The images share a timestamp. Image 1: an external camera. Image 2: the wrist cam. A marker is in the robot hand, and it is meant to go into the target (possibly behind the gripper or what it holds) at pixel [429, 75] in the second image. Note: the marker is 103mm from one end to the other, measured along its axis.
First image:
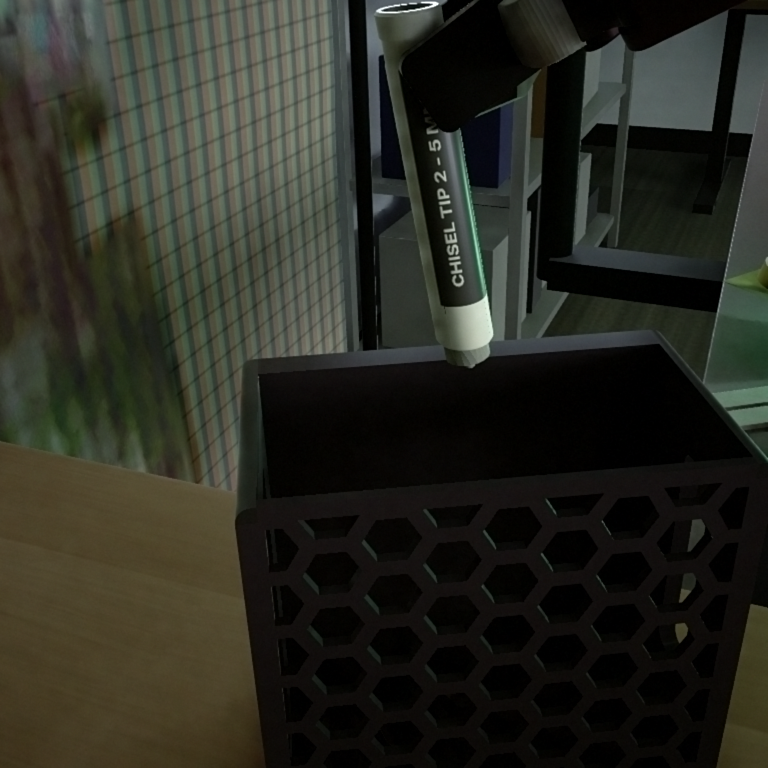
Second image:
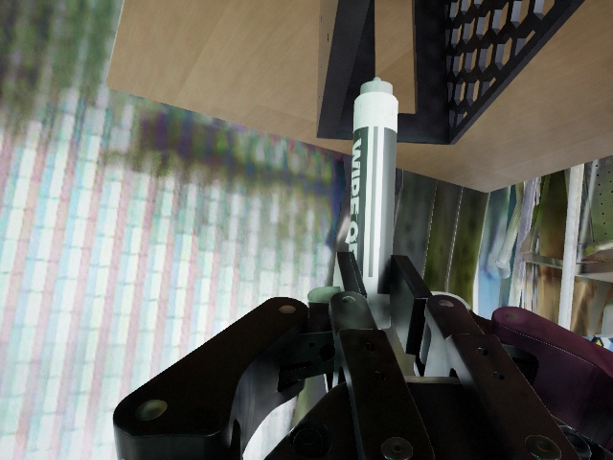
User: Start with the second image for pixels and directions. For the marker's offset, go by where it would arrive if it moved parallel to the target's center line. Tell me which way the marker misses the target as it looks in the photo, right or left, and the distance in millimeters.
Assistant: Left, 21.2 millimeters
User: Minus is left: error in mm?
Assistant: -21.2 mm
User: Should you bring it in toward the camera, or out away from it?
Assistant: Out away from it
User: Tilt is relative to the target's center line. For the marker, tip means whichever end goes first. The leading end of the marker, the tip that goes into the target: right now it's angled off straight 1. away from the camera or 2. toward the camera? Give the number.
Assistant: 2
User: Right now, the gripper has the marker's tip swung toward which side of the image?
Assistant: Right
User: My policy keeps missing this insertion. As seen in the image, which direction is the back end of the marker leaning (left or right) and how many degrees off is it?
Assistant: Left, 3 degrees
